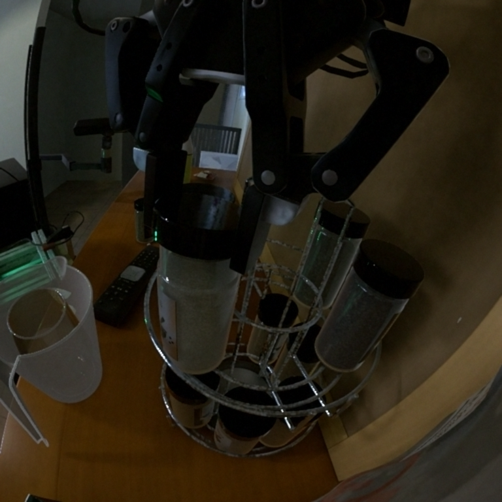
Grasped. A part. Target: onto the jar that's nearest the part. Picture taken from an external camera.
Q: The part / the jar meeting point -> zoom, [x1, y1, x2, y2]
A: [100, 140, 250, 290]
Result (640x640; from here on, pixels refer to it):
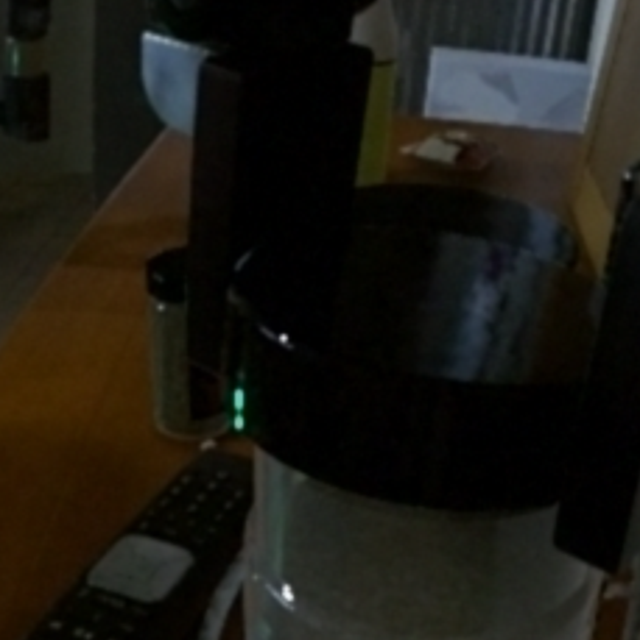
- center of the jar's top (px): (426, 524)
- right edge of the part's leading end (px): (626, 432)
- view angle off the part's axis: 64°
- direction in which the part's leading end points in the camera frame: [-0.24, 0.86, 0.45]
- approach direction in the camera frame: [-0.18, 0.84, 0.52]
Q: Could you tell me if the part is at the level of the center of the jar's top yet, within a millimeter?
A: no
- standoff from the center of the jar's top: 15.2 mm
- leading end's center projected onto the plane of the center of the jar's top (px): (416, 514)
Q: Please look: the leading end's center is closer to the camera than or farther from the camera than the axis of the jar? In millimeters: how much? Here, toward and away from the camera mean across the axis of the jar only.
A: farther, 1.9 mm
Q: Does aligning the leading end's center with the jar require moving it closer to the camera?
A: yes
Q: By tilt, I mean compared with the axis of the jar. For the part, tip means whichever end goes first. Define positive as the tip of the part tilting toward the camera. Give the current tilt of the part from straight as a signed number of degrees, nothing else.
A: 3
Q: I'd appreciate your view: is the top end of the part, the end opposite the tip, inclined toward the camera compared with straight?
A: No
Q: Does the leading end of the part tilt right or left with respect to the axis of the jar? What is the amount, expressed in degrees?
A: left, 4°
